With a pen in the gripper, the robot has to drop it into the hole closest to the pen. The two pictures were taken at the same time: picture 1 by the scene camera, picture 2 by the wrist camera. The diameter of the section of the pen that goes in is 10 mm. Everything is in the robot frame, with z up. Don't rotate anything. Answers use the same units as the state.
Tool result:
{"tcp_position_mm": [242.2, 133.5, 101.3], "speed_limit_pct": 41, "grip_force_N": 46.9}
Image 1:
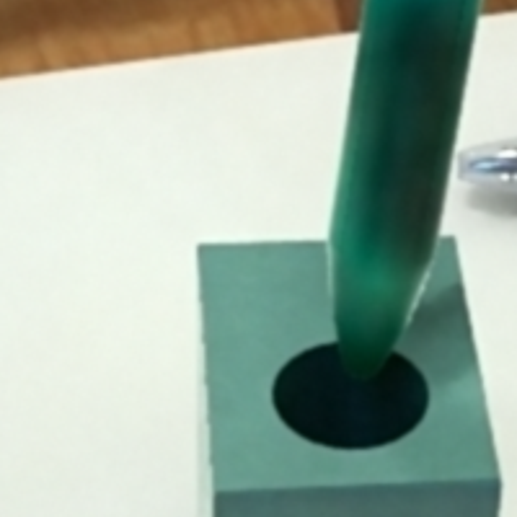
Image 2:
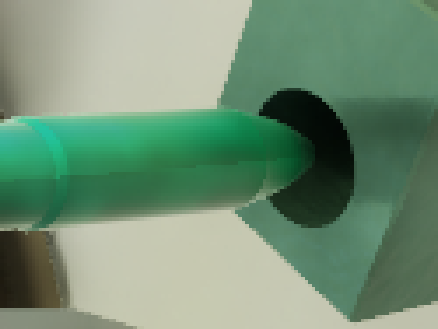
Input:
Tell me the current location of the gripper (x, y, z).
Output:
[242.2, 133.5, 101.3]
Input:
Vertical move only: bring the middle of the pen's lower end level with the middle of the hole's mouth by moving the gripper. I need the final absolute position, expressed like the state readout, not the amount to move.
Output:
[242.2, 133.5, 100.1]
